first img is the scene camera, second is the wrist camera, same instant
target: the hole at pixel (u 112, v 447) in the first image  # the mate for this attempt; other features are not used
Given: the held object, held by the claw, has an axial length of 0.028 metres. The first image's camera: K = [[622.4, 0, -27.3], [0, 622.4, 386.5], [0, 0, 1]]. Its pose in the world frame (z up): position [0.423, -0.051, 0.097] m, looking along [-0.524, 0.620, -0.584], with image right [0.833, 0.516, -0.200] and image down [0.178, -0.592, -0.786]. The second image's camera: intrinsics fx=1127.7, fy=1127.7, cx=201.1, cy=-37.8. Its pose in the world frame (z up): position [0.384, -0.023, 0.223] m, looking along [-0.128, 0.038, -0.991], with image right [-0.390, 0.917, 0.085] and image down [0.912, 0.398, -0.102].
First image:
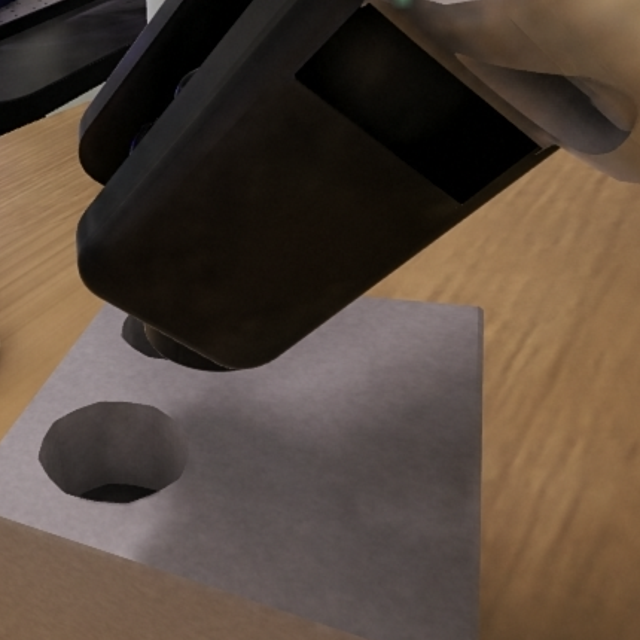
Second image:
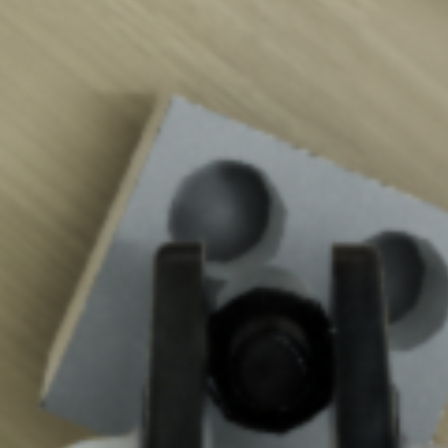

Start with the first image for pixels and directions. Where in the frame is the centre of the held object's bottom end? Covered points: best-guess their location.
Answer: [216, 325]

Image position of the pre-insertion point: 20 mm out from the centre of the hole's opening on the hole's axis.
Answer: [99, 316]

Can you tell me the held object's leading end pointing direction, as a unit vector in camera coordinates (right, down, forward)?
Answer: [0.21, 0.70, 0.68]

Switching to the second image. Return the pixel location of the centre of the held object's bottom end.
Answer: [267, 321]

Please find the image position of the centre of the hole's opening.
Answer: [227, 219]

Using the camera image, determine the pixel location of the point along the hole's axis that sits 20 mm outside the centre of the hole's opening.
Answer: [242, 236]

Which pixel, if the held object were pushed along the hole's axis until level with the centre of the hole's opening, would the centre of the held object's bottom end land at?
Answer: [254, 301]

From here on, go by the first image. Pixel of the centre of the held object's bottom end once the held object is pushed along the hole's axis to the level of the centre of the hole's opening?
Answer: [212, 420]

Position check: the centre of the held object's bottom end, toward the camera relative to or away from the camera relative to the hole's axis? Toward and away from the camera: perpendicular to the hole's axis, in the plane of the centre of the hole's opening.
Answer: Away

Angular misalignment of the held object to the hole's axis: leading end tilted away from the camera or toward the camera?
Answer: Away

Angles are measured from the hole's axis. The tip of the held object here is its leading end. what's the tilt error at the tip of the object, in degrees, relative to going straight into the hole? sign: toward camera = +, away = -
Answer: -7°
